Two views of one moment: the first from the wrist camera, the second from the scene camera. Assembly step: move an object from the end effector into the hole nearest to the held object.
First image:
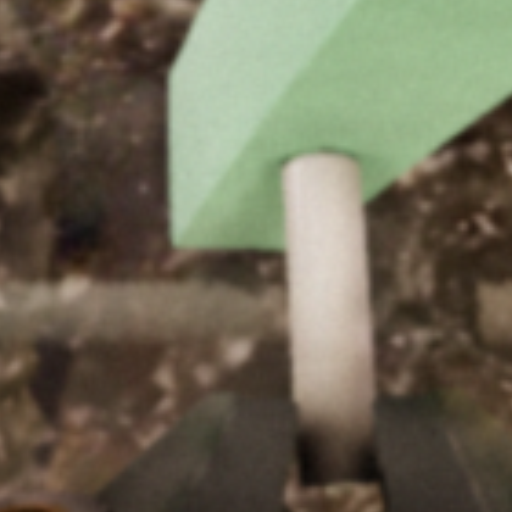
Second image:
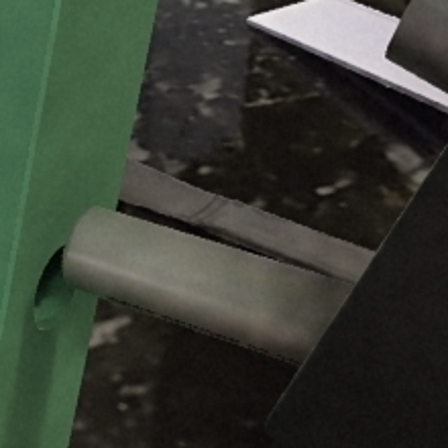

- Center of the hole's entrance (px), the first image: (320, 163)
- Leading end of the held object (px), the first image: (321, 163)
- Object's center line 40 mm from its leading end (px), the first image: (337, 458)
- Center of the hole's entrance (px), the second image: (56, 287)
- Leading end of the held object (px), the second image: (79, 245)
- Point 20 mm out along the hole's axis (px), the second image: (203, 337)
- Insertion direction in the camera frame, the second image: [-0.86, -0.29, 0.42]
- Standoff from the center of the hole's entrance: 3.2 mm
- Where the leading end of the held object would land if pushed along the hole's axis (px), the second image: (56, 238)
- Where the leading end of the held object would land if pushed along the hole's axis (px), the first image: (320, 142)
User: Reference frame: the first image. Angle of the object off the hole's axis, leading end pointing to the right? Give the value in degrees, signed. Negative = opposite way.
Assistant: 0.2
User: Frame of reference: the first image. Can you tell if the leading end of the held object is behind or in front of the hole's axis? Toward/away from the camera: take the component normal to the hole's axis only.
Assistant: In front
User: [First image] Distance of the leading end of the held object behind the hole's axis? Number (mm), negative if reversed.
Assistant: -7.5
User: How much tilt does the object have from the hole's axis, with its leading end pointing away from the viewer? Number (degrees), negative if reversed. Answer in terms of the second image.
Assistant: 0.2
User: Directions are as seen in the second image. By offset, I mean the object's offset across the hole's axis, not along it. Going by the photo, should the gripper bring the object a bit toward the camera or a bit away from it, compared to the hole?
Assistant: A bit away from the camera, 4.8 mm.
